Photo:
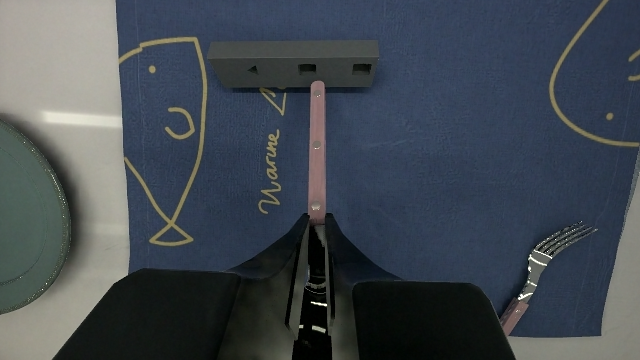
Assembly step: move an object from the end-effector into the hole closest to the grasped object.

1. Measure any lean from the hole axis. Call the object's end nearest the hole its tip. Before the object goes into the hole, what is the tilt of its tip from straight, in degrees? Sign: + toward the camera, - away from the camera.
+2°

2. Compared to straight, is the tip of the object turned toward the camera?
Yes

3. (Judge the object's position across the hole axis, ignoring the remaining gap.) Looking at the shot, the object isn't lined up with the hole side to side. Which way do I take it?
Left

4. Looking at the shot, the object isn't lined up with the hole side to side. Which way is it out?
Right

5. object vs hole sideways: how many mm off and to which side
9.7 mm, right
